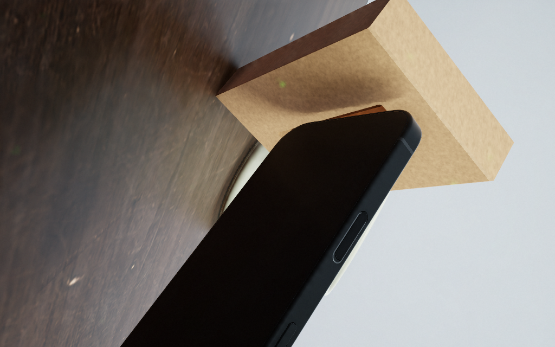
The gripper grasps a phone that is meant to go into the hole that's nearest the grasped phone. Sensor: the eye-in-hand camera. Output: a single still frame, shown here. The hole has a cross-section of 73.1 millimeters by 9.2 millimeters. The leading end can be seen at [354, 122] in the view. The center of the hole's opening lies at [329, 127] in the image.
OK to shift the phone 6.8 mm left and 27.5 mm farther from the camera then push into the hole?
Not yet. Twist the phone 5° counterclockwise, as seen from its tail end. Then make that move, and push it straight in.
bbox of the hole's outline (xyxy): [276, 103, 395, 146]
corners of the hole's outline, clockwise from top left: [276, 132], [381, 103], [395, 121], [289, 146]
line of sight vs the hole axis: 59°
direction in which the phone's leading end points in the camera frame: [0.54, -0.73, 0.42]

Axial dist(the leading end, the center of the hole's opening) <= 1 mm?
no
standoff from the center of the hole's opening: 8.4 mm
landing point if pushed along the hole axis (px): [364, 107]
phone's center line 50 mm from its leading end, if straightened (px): [282, 224]
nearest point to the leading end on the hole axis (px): [319, 142]
